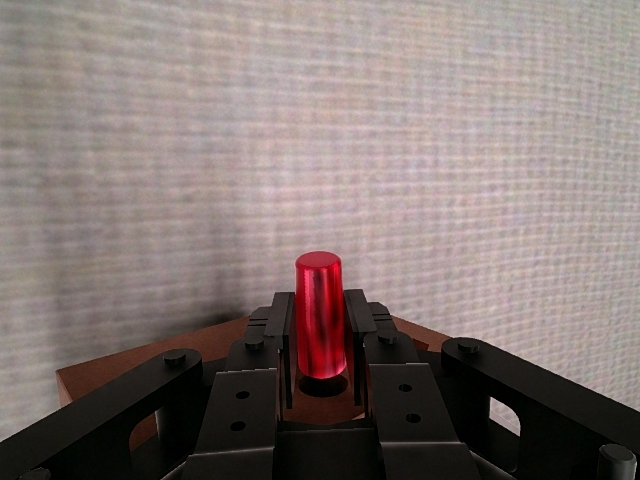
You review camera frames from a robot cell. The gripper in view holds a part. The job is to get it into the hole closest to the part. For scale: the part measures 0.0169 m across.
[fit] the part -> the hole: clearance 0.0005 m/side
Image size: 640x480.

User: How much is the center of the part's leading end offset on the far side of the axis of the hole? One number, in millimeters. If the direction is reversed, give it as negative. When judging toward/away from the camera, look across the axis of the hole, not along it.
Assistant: +2
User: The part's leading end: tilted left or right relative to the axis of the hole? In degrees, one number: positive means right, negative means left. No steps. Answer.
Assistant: +0.8
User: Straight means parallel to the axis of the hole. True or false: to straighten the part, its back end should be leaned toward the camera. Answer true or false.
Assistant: false
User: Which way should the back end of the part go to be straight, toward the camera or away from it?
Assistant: Away from the camera, by 10.0°.
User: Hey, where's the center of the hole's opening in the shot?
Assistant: [323, 383]
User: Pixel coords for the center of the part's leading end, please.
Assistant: [322, 363]
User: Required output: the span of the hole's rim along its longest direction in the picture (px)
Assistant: 50 px
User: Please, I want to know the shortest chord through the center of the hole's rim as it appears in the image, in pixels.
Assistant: 26 px
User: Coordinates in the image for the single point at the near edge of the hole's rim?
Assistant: [323, 397]
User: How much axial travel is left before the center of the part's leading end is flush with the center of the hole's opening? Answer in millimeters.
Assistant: 7 mm
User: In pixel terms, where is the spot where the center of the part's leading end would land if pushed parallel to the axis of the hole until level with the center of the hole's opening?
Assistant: [322, 380]
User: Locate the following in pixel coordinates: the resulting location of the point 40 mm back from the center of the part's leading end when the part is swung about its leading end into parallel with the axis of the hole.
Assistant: [319, 255]
